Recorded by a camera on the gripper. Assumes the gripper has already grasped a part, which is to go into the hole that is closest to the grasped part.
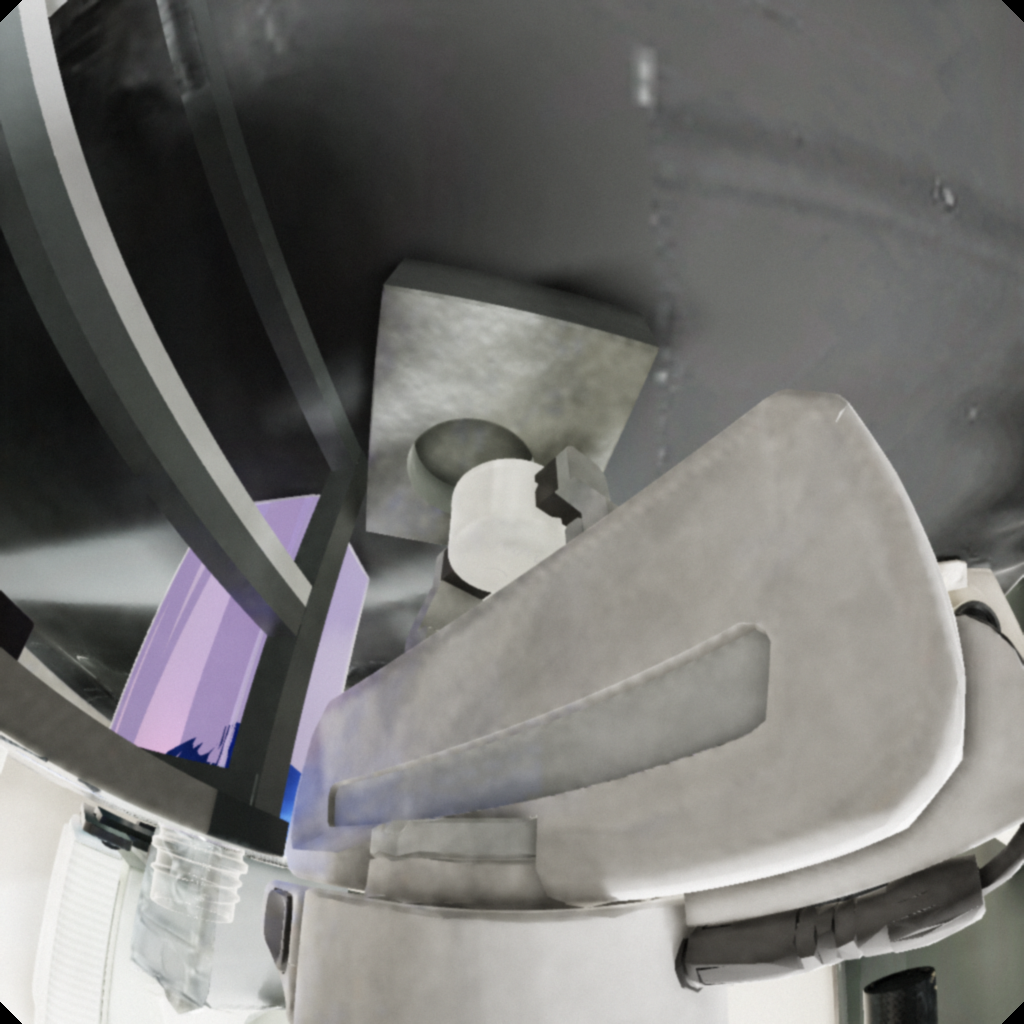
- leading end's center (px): (510, 503)
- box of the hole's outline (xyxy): [407, 418, 535, 517]
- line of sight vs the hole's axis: 40°
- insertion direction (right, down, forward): [0.02, -0.70, 0.71]
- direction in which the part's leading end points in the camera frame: [0.01, -0.70, 0.71]
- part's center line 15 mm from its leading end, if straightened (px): (509, 535)
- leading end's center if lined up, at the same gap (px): (469, 484)
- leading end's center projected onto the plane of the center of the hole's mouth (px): (510, 490)
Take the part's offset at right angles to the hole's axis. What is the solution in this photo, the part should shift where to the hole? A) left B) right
A
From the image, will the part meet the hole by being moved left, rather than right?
Yes
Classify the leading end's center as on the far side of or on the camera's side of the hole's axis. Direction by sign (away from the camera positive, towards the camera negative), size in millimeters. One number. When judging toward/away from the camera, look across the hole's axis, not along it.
7
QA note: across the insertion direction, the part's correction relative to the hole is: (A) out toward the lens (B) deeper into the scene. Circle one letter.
A
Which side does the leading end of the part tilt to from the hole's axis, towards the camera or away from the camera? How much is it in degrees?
0°
